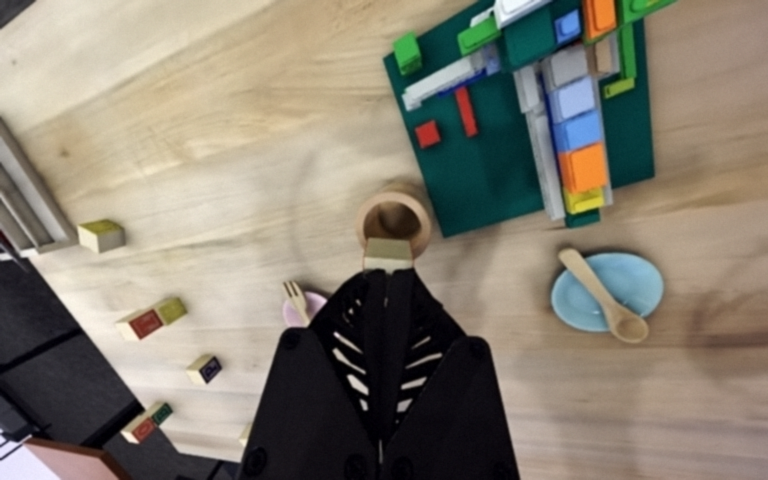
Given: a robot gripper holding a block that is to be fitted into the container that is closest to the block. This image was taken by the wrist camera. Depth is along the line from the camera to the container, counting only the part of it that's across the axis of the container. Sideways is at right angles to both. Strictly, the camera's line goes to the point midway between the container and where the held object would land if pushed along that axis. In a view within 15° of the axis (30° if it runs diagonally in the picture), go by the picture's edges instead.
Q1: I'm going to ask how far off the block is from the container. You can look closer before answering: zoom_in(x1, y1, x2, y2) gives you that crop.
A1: zoom_in(320, 160, 470, 310)
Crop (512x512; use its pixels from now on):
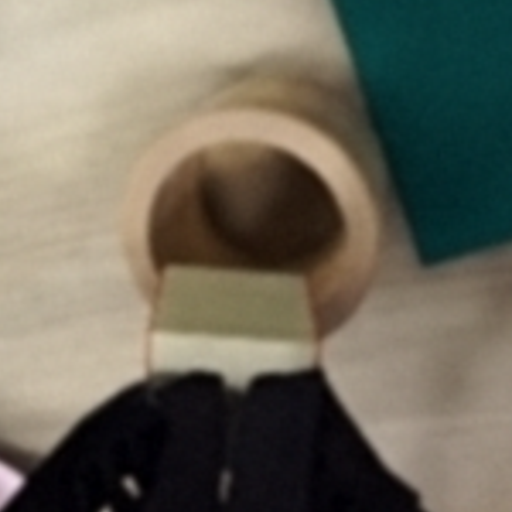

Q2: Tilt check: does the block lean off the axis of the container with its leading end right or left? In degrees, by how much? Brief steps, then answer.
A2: Leading end at [230, 331]
20 mm back along its center line: [229, 382]
If it were straight, that would be at [209, 375]
The difference has a component of 20.5 px right
At about 5.29 px/mm, that's 20.5 / 5.29 = 3.9 mm
Its rear end leans asin(3.9 / 20) = 11° that way, so its leading end points left
So: Left, 11°

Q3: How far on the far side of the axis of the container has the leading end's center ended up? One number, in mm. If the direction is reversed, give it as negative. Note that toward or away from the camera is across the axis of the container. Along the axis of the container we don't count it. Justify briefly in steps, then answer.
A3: Leading end at [230, 331], container at [244, 241]
Gap along the axis ≈ 12.2 mm
Pushed straight in, it lands at [241, 308]
Its miss has a component of 61.4 px farther from the camera
Scale that way ≈ 4.11 px/mm
Offset = 61.4 / 4.11 = 14.9 mm
So: 14.9
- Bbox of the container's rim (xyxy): [148, 140, 346, 331]
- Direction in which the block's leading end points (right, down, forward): [0.03, -0.42, 0.91]
